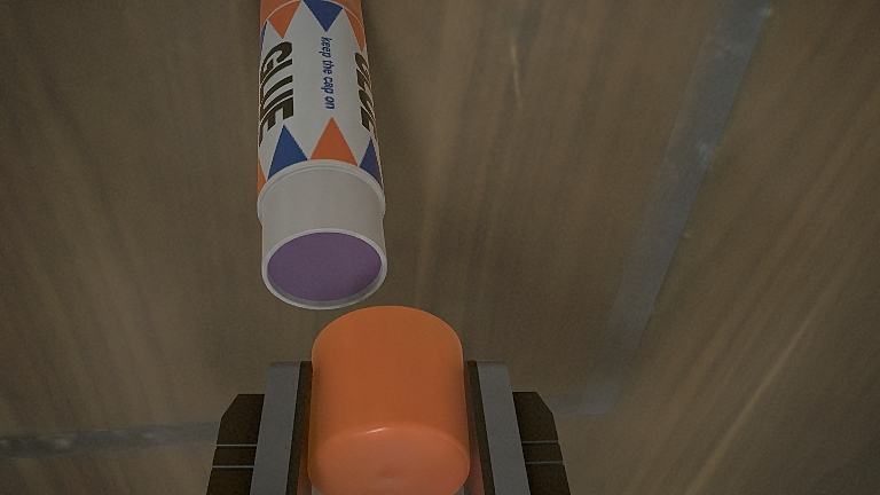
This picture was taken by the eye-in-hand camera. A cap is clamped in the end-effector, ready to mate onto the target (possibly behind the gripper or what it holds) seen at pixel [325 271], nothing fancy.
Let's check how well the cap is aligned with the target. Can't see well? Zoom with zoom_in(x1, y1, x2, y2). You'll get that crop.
zoom_in(160, 45, 610, 495)
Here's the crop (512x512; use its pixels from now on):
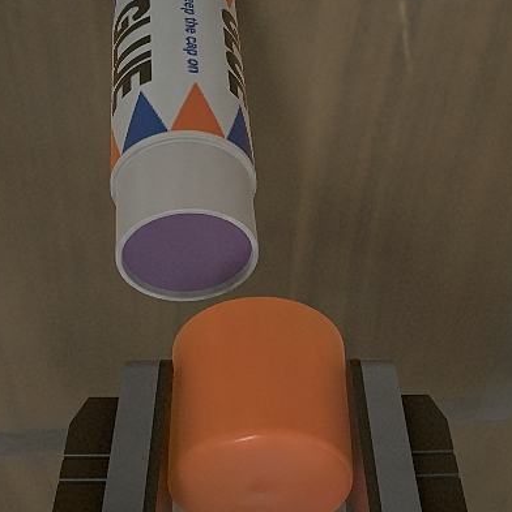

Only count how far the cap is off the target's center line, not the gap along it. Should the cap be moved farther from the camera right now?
Yes

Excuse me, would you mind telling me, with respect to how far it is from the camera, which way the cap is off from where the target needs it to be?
Too near the camera

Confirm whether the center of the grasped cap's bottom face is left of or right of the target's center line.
right

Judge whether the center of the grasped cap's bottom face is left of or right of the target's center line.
right

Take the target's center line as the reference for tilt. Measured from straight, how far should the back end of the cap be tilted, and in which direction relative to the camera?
5°, away from the camera

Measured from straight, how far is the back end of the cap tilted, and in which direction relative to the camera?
5°, toward the camera
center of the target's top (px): [188, 258]
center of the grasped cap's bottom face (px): [258, 353]
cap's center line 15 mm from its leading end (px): [260, 432]
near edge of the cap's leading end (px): [256, 295]
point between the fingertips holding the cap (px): [260, 432]
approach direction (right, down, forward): [-0.13, -0.74, 0.66]
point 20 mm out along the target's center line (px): [193, 352]
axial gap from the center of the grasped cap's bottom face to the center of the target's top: 23.0 mm
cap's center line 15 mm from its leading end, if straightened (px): [267, 436]
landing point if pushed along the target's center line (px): [247, 245]
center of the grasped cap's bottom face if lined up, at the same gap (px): [193, 367]
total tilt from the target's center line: 6°
